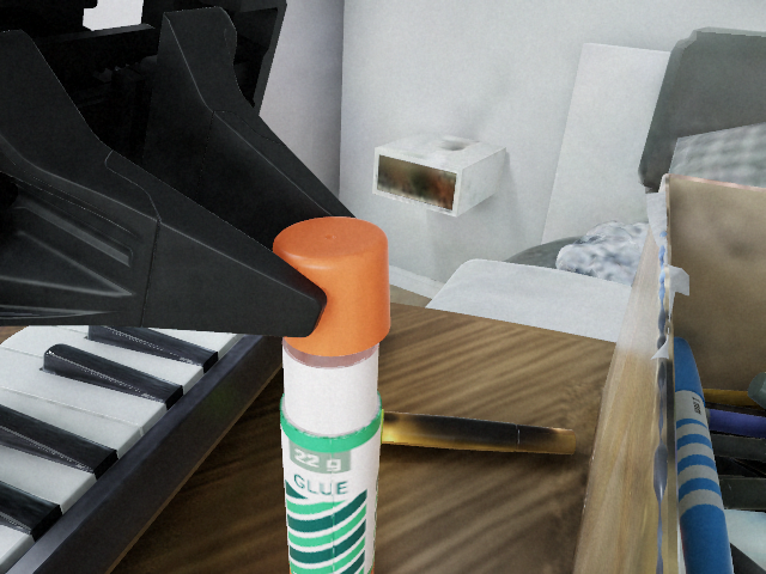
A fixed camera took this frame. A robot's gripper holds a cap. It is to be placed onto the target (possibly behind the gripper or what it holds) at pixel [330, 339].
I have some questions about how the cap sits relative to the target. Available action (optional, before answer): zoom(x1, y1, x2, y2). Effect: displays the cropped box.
zoom(210, 170, 440, 400)
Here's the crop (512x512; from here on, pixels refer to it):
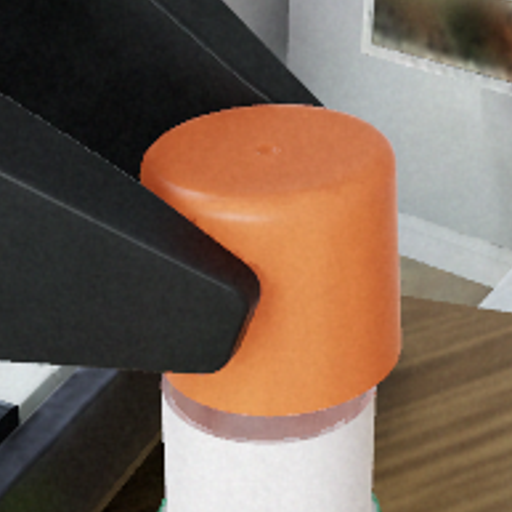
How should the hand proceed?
Tilt the cap's tail end 3° to the right, pivoting on its bottom. Move the cap 1.3 mm to the left and 2.1 mm nearer to the camera. Then push it straight on.
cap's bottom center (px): x=281, y=347
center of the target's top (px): x=269, y=378
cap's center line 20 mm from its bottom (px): x=269, y=178
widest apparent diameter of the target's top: 214 px
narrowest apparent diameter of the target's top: 122 px
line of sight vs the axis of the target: 55°
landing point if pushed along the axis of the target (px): x=281, y=367
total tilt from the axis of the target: 3°
